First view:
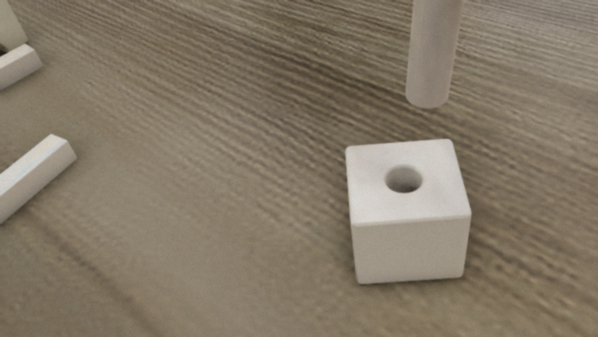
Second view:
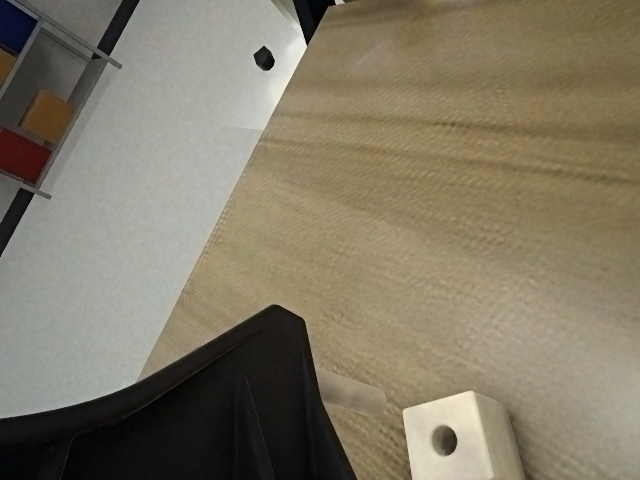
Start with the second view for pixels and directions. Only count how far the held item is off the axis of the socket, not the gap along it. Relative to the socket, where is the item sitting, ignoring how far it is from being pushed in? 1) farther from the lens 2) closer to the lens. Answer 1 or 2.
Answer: 1
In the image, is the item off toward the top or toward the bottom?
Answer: Top
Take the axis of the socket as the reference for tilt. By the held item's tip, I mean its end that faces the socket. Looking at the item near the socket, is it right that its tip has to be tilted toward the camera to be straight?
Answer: No
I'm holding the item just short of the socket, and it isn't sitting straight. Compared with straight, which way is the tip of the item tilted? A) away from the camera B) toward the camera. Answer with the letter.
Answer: B
